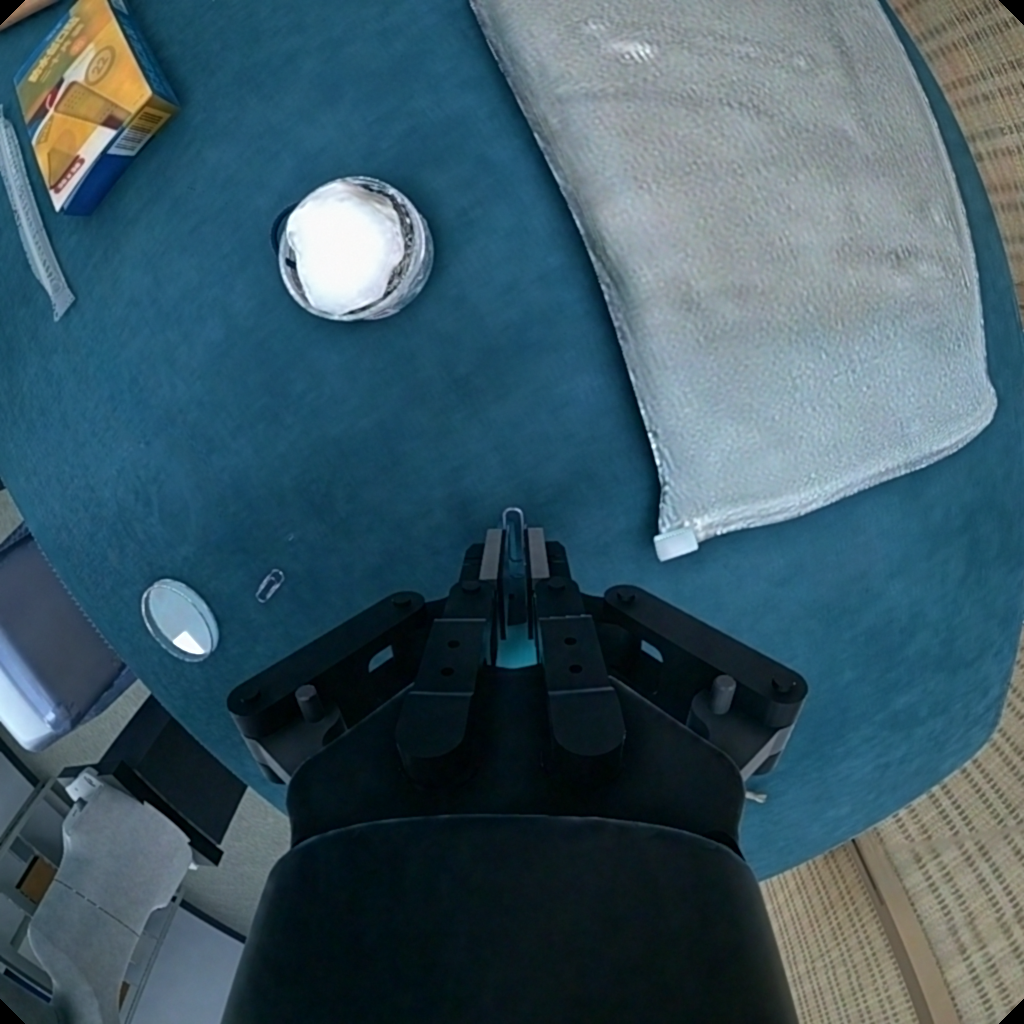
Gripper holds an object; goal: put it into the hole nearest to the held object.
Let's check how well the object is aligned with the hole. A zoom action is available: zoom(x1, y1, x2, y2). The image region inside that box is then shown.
zoom(460, 480, 590, 610)
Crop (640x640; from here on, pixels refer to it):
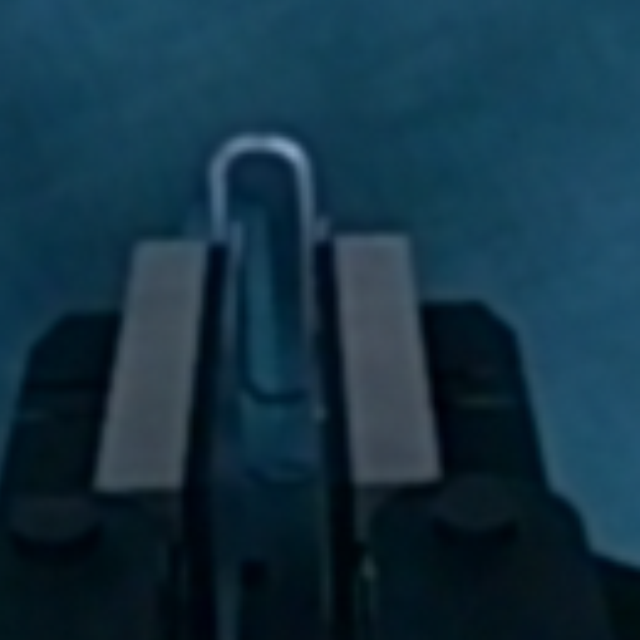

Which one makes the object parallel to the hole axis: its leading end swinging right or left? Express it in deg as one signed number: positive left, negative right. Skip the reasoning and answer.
4

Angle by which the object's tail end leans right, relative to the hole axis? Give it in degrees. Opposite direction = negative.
-4

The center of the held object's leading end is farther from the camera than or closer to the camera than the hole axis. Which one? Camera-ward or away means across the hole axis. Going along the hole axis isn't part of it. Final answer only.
farther

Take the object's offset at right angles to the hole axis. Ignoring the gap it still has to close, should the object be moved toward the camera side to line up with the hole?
Yes
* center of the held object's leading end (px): [283, 487]
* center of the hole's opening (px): [197, 572]
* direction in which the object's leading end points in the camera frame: [0.05, 0.93, 0.37]
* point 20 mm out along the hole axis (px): [200, 328]
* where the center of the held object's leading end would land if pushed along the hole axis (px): [282, 520]
